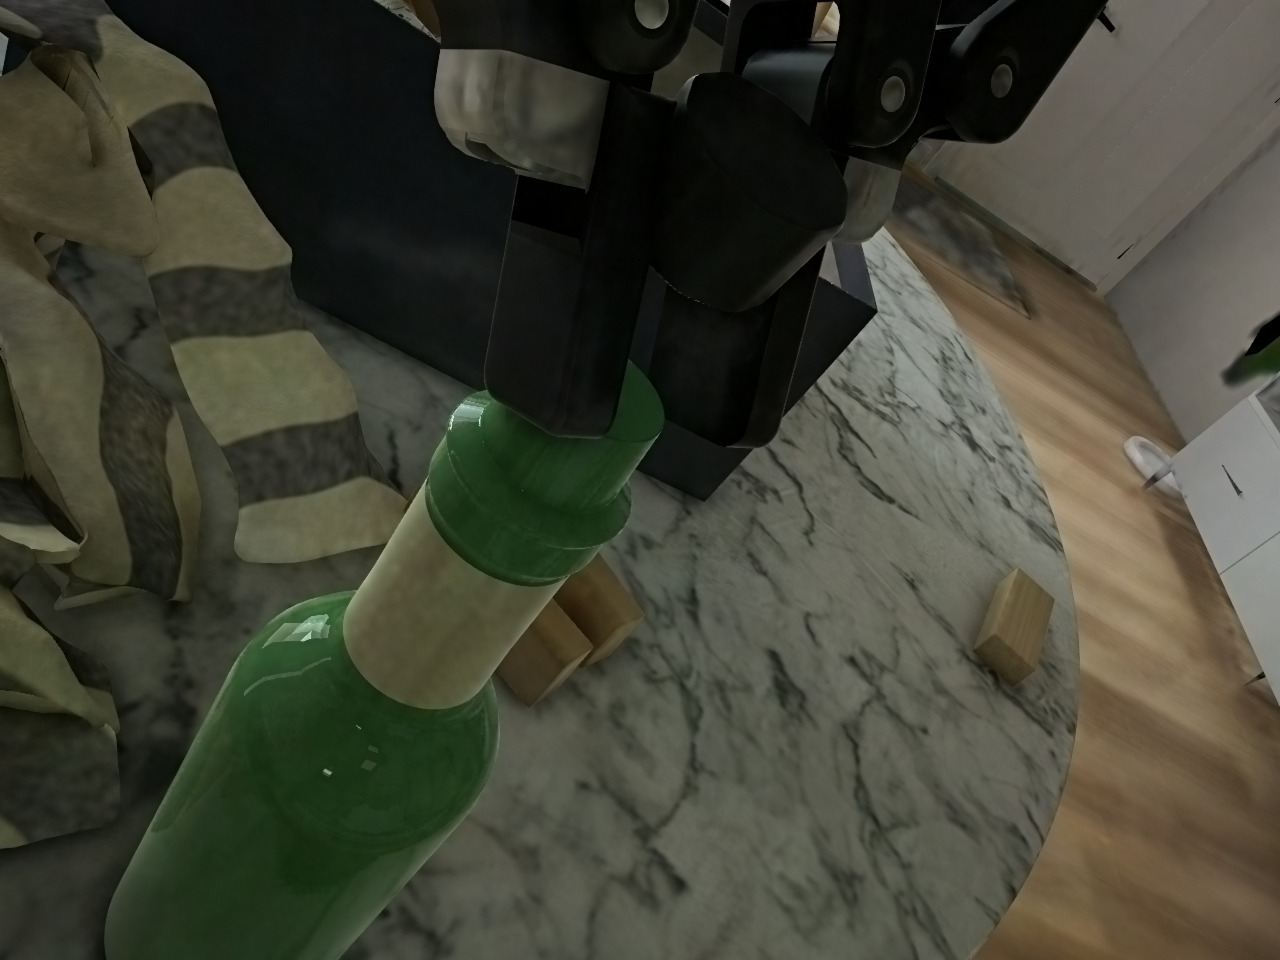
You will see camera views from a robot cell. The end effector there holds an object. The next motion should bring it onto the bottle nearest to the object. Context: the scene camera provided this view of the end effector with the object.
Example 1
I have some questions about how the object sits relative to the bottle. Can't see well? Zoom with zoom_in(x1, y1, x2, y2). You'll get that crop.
zoom_in(380, 0, 930, 550)
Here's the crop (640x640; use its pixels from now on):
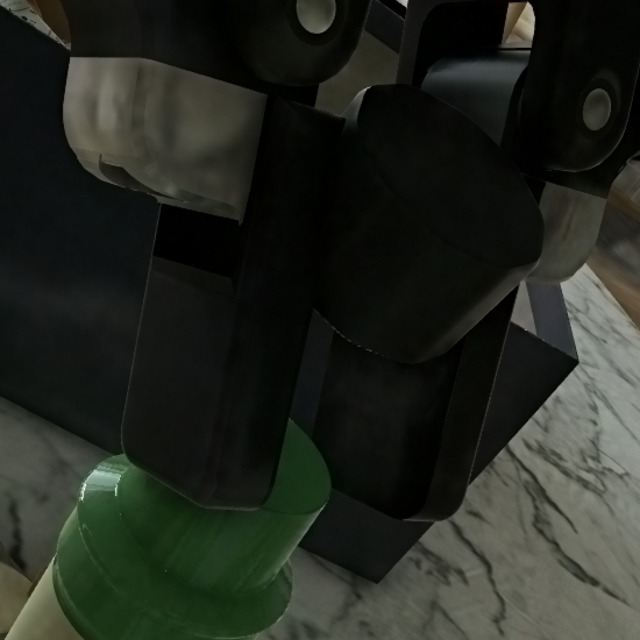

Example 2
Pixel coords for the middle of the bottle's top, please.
[254, 446]

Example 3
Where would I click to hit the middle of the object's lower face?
[364, 273]

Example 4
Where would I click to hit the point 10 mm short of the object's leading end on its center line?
[425, 206]

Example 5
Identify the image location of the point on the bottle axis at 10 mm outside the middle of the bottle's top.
[301, 379]

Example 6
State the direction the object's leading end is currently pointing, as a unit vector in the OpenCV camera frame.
[-0.54, 0.47, 0.70]

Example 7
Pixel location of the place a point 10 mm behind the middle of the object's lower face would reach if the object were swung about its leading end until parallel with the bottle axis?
[421, 192]

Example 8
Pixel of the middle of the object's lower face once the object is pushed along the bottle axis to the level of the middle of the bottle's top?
[256, 429]

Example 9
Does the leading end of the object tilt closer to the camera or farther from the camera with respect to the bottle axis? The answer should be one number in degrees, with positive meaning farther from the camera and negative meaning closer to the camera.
+11

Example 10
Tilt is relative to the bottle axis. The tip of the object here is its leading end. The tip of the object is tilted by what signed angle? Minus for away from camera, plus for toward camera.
-11°

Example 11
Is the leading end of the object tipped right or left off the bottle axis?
Left

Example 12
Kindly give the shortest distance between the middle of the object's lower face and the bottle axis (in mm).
3.4
